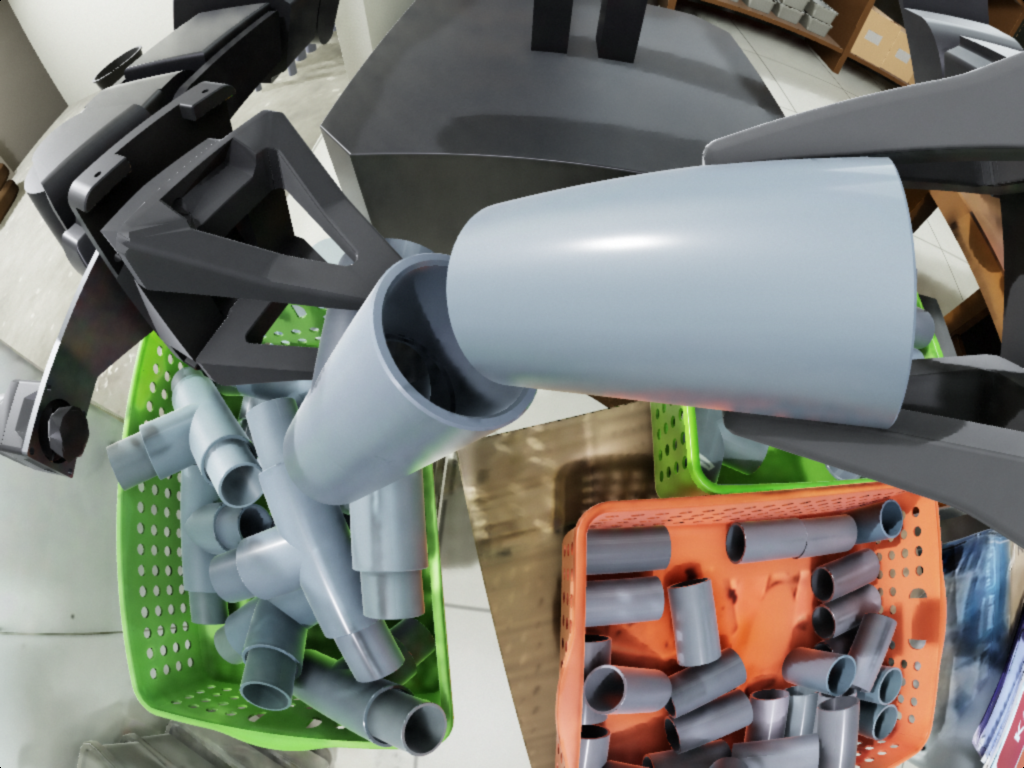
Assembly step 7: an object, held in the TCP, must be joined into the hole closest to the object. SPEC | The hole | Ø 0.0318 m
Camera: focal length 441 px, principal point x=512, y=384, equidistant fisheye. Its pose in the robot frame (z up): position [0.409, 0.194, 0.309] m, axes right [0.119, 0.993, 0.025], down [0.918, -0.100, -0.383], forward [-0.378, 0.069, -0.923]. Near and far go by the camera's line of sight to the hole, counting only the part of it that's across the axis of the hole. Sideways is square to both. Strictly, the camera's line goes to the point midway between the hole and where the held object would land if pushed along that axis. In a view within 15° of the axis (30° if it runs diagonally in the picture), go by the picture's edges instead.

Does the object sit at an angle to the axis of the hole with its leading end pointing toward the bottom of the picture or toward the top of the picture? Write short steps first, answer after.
Leading end at x=515, y=293
50 mm back along its center line: x=844, y=289
If it were straight, that would be at x=774, y=93
The difference has a component of 194.2 px toward the bottom of the picture
At about 8.63 px/mm, that's 194.2 / 8.63 = 22.5 mm
Its rear end leans asin(22.5 / 50) = 27° that way, so its leading end points toward the top of the picture
Final answer: Up
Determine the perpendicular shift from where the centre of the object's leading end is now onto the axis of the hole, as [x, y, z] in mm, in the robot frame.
[0.2, -0.7, 0.5]
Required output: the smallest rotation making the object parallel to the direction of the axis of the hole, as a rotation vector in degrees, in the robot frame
[13, -20, 14]
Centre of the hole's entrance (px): x=464, y=333
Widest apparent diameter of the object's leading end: 181 px
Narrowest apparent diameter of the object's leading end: 121 px
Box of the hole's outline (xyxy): [383, 262, 532, 415]
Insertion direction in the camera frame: [-0.60, 0.37, 0.71]
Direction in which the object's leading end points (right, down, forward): [-0.75, -0.08, 0.65]
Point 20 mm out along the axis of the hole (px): x=530, y=277
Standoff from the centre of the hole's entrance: 14.9 mm
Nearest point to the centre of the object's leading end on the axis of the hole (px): x=511, y=293
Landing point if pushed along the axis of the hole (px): x=468, y=333
